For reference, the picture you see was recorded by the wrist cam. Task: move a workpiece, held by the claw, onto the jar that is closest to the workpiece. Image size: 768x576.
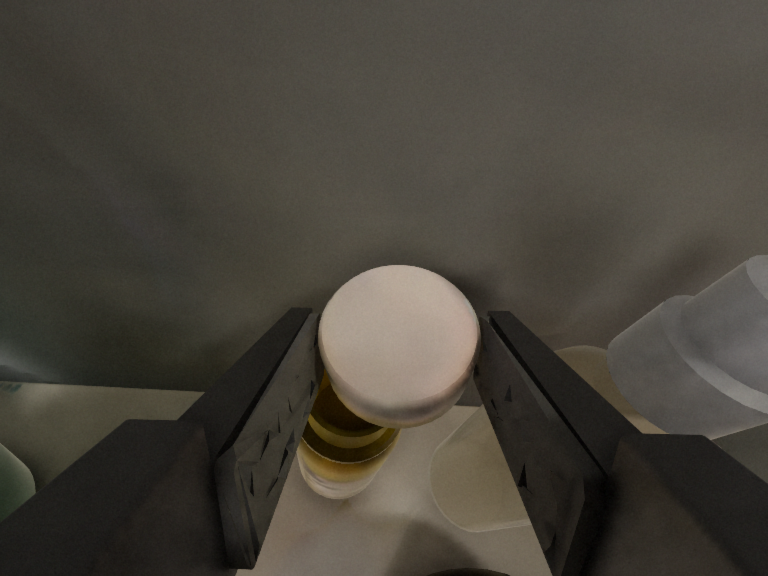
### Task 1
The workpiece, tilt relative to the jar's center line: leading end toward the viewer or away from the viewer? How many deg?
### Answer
6° away
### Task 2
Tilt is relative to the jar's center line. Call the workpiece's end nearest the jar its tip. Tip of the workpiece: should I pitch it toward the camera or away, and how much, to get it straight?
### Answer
Toward, 6°
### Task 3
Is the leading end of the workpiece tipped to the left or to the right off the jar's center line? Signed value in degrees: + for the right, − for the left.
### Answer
9
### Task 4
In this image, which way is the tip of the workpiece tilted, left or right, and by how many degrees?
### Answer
Right, 9 degrees
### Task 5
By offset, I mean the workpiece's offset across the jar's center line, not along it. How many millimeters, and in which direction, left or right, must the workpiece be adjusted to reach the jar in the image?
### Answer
8.1 mm, left
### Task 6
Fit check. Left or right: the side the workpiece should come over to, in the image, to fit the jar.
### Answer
Left
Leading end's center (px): [397, 355]
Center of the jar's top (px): [354, 385]
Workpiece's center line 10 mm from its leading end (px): [398, 333]
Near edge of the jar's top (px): [337, 435]
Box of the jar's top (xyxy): [303, 342, 401, 436]
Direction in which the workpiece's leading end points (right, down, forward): [0.02, 0.59, 0.81]
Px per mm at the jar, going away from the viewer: 3.7
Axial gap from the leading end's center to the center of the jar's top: 18.7 mm
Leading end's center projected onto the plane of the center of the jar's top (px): [384, 388]
